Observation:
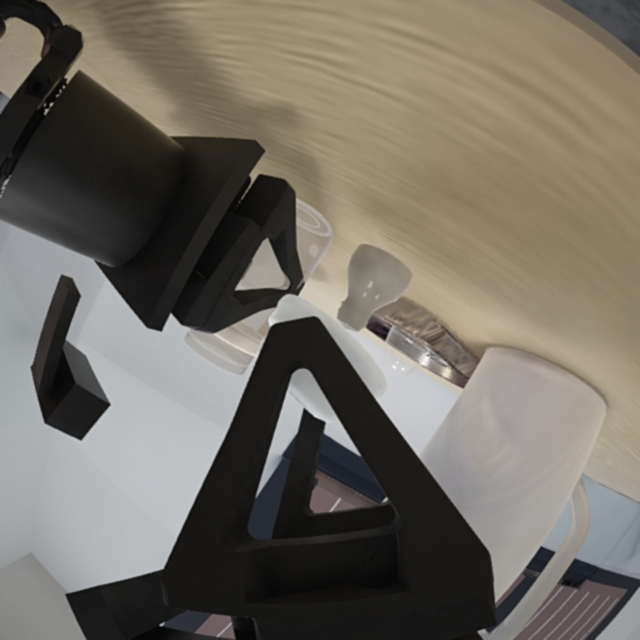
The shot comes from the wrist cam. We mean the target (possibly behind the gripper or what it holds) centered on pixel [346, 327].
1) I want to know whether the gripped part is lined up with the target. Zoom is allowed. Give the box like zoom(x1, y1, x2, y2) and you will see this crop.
zoom(250, 250, 460, 460)
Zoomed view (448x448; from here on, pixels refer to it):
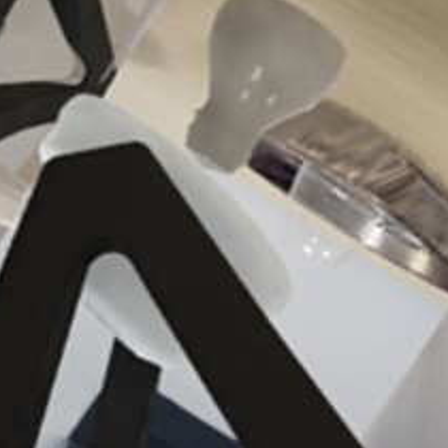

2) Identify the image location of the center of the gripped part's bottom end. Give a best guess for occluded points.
(179,203)

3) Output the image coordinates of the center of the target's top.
(205,164)

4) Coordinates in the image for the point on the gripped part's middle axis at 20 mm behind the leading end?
(100,288)

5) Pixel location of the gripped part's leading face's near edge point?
(210,170)

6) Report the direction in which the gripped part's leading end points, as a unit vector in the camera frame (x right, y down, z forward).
[0.68, -0.69, 0.26]

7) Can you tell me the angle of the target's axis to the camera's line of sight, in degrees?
86°

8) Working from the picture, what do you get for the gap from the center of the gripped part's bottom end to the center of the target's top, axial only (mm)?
8.3 mm

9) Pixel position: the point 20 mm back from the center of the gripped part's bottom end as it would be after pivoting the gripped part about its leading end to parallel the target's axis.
(119,301)

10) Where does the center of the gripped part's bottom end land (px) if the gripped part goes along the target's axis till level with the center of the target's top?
(205,163)

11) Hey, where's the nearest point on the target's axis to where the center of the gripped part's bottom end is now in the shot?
(180,204)

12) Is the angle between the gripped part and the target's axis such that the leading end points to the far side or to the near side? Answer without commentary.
far side

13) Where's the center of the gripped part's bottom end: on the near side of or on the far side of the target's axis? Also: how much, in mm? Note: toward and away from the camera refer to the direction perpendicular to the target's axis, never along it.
Can't tell exactly from this view: probably between 17.0 mm to the near side and 6.0 mm to the far side. I'd look again from closer, or from another side.

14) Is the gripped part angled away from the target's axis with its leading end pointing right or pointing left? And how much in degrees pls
right, 11°

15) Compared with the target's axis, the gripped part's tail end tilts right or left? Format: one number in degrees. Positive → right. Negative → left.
-11

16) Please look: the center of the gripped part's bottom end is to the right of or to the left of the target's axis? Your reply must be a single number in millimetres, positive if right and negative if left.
-0.2
